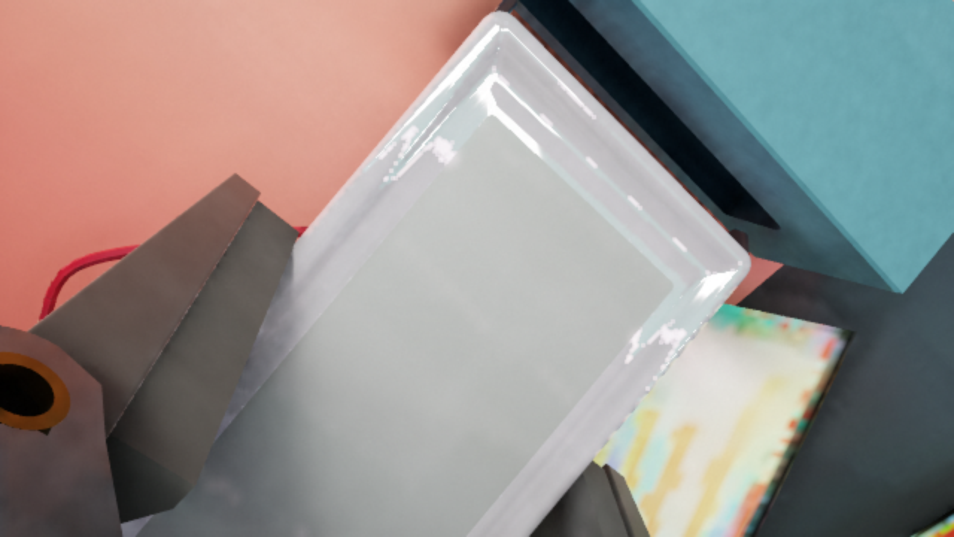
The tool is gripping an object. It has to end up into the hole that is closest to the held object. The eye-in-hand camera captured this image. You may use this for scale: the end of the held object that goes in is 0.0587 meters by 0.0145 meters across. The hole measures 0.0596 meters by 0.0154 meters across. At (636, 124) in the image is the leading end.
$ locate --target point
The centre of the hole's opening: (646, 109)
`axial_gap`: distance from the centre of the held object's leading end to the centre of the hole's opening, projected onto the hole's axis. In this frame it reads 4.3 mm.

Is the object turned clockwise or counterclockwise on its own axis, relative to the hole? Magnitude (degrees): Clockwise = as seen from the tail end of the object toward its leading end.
clockwise, 1°

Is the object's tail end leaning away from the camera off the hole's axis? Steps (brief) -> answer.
If it were straight, the object would be seen about 72° from end-on
It's seen about 74° from end-on
Its tail end leans 74 - 72 = 2° away from the camera, so its leading end points toward the camera
=> yes

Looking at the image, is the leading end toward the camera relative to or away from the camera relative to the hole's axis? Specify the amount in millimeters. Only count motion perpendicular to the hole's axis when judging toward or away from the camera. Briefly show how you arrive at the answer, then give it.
Leading end at (636, 124), hole at (646, 109)
Gap along the axis ≈ 4.3 mm
Pushed straight in, it lands at (654, 103)
Its miss has a component of 9.7 px toward the camera
Scale that way ≈ 2.17 px/mm
Offset = 9.7 / 2.17 = 4.5 mm
=> toward, 4.5 mm
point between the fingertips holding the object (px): (405, 374)
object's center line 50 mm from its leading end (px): (433, 367)
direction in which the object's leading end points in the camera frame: [0.64, -0.77, 0.01]
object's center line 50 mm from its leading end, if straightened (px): (431, 367)
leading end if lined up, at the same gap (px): (629, 129)
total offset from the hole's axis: 4.5 mm
